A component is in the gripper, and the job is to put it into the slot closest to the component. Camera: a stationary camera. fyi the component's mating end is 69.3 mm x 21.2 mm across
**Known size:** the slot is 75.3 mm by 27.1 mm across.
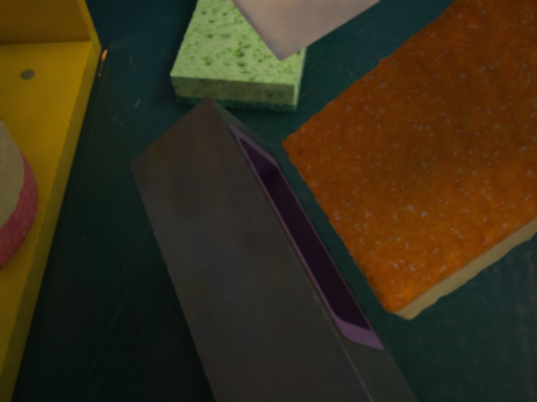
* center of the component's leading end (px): (338, 228)
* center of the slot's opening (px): (301, 228)
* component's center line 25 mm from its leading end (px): (403, 180)
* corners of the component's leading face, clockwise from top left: (277, 142), (305, 166), (406, 324), (383, 312)
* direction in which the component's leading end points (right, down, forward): [-0.77, 0.60, 0.23]
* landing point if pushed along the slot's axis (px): (313, 247)
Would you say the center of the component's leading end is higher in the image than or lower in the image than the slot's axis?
lower
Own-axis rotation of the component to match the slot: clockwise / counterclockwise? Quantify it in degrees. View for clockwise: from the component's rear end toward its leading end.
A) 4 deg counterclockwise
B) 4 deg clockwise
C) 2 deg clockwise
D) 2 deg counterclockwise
C
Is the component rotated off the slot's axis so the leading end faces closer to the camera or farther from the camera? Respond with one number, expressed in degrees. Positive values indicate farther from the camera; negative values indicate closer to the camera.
-1
